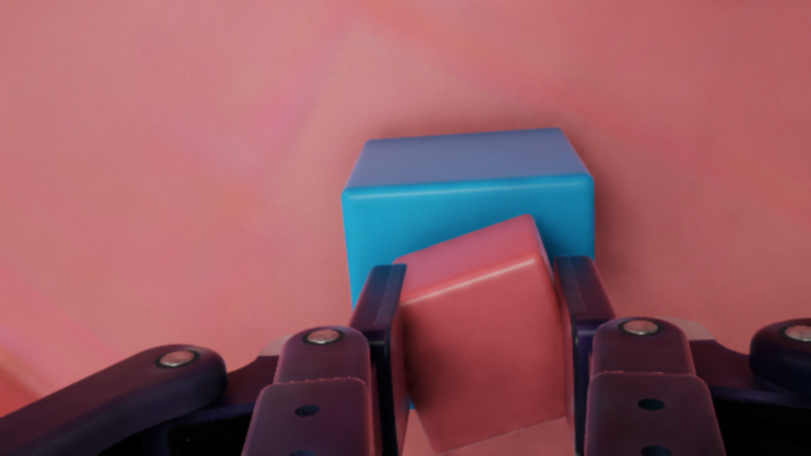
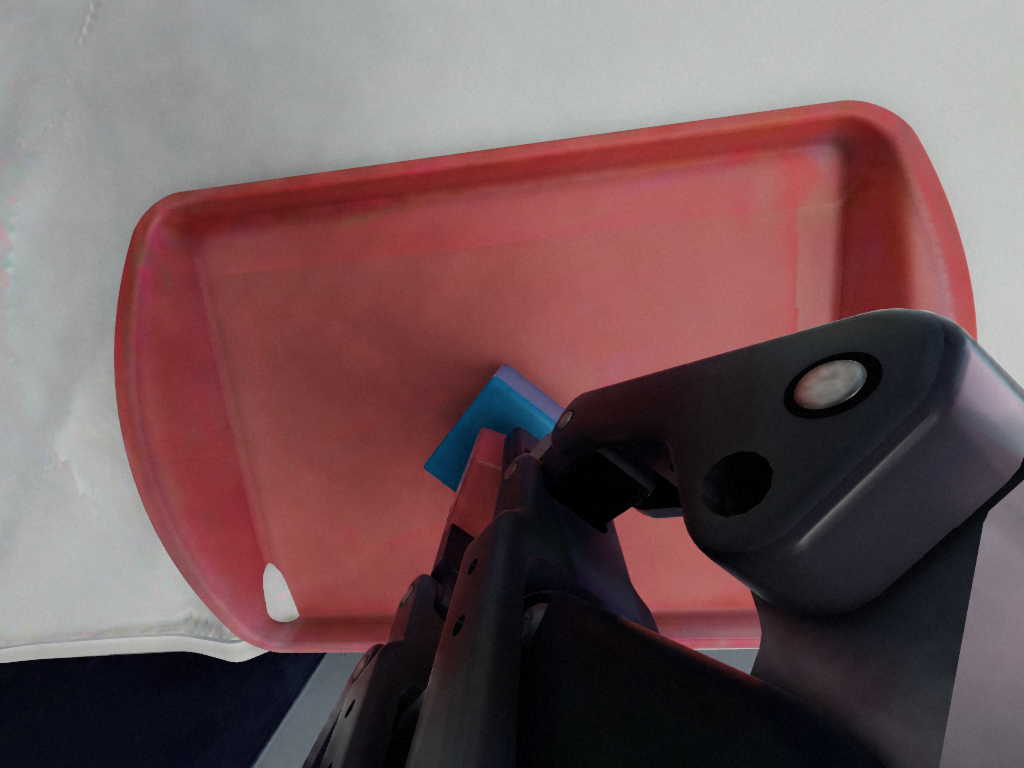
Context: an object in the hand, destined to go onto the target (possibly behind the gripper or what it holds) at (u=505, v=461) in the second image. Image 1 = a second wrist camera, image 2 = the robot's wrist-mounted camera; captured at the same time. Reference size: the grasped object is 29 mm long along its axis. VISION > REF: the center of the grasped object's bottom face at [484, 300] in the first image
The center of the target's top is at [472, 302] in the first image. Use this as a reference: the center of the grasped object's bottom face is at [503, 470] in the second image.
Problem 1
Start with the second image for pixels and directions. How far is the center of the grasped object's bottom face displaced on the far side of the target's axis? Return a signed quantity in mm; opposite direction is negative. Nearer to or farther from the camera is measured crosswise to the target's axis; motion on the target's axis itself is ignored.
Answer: 2.8
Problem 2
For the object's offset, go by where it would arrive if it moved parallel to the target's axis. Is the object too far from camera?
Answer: Yes
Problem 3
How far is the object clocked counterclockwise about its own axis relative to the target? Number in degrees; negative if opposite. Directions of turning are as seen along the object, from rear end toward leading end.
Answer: 17
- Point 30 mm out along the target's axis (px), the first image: [476, 373]
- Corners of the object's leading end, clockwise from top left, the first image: [390, 258], [530, 209], [578, 343], [441, 386]
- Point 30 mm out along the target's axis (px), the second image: [496, 498]
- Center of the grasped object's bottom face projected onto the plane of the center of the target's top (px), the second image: [504, 467]
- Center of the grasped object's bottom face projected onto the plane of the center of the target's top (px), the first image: [484, 295]
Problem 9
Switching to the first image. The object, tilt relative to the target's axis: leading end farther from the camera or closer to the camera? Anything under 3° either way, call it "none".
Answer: Farther
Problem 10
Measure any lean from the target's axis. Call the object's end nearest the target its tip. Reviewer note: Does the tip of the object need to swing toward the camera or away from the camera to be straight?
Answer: The tip needs to swing 4° toward the camera.
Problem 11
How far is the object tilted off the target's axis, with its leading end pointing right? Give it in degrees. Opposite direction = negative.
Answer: 2
